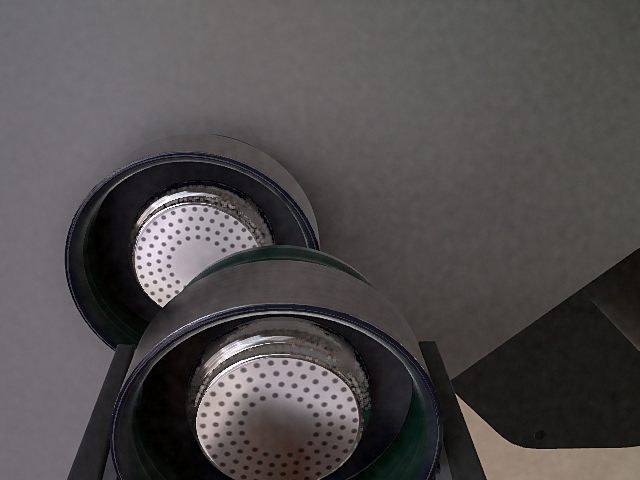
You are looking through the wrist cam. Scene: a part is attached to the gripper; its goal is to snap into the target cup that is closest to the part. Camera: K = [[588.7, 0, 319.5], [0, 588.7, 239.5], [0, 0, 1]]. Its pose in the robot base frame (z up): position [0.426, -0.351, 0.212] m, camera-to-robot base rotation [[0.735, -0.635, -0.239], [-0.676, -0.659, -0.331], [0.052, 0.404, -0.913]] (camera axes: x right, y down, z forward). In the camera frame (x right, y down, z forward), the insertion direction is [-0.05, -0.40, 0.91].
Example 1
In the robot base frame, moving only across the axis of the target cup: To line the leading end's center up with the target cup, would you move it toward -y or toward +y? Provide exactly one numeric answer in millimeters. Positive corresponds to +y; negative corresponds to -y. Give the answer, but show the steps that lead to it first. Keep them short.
Move to the right ≈ -24.7 mm, along [0.60, -0.80, 0.00]
Move further from the camera ≈ -11.7 mm, along [-0.80, -0.60, 0.00]
y: -24.7 × -0.8 + -11.7 × -0.6 = 26.8 mm
So: +26.8
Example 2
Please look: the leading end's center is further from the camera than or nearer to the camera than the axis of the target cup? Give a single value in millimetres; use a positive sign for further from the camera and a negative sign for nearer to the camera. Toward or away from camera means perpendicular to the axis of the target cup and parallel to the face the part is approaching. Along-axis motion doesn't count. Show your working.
Leading end at [280, 347], target cup at [195, 275]
Gap along the axis ≈ 11.3 mm
Pushed straight in, it lands at [280, 324]
Its miss has a component of 37.1 px further from the camera
Scale that way ≈ 3.18 px/mm
Offset = 37.1 / 3.18 = 11.7 mm
So: +11.7
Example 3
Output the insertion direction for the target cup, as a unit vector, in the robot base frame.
[0.00, 0.00, -1.00]
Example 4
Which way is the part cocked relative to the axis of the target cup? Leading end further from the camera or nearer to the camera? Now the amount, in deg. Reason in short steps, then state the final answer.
Leading end at [280, 347]
30 mm back along its center line: [279, 425]
If it were straight, that would be at [278, 426]
The difference has a component of 1.1 px nearer to the camera
At about 3.68 px/mm, that's 1.1 / 3.68 = 0.3 mm
Its back end leans asin(0.3 / 30) = 1° that way, so its leading end points further from the camera
So: further, 1°
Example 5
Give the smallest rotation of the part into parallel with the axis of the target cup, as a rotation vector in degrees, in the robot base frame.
[0, -1, 0]
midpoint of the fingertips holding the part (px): [279, 345]
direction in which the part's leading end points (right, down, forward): [-0.06, -0.40, 0.92]
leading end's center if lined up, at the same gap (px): [189, 296]
